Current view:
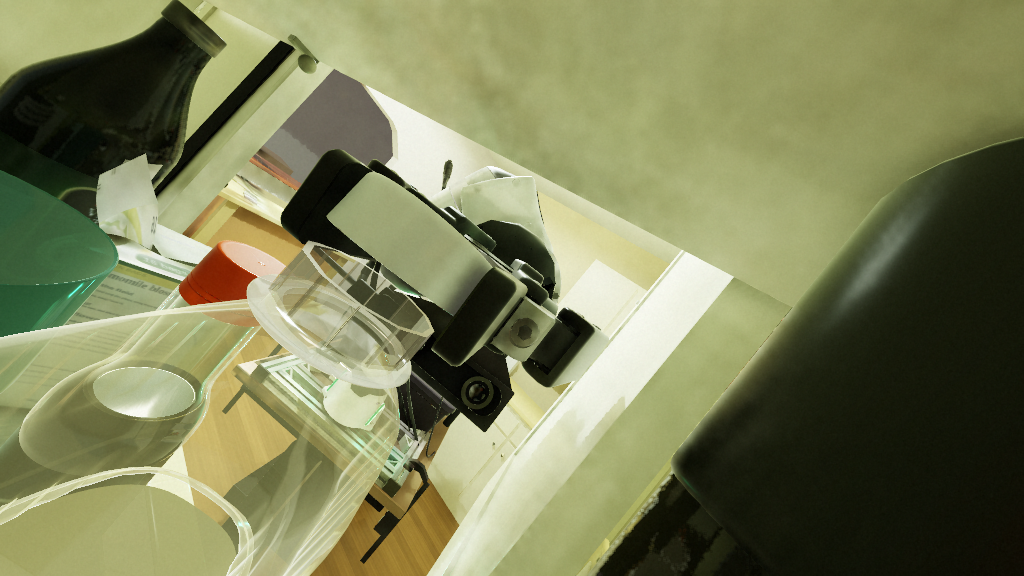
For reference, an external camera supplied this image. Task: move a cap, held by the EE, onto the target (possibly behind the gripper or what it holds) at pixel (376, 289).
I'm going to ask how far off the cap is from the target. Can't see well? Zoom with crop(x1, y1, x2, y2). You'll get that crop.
crop(220, 190, 500, 470)
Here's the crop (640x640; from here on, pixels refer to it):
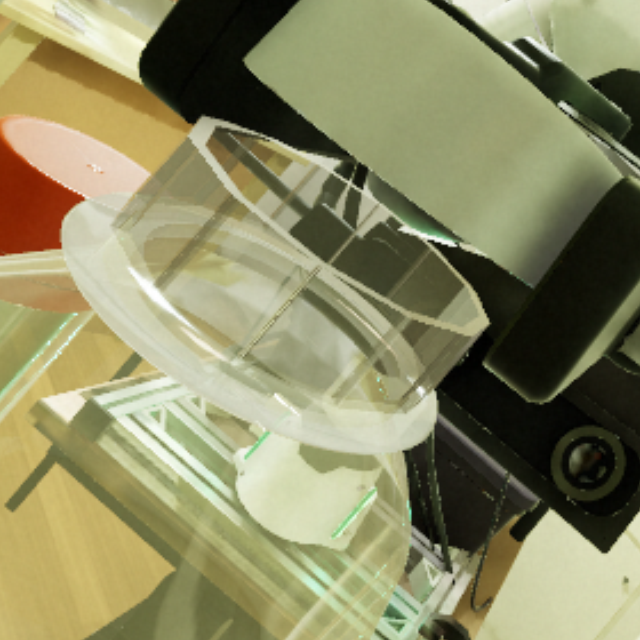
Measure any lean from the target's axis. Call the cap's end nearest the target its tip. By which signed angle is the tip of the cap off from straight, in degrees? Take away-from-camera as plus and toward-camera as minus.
-6°
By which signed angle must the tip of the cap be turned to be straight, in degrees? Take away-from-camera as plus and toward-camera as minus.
+6°
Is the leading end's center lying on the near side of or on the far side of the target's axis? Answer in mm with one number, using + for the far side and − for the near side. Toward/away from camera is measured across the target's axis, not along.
+1.1
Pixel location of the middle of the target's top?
(356, 226)
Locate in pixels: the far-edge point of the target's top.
(380, 203)
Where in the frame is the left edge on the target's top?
(203, 116)
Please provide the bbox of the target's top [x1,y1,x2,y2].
[190, 117, 488, 335]
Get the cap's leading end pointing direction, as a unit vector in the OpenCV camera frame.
[-0.61, 0.78, -0.14]
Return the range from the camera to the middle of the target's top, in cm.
7.9 cm
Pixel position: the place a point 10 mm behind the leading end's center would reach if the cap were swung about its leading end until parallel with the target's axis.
(480, 122)
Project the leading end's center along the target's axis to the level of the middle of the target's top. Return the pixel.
(378, 239)
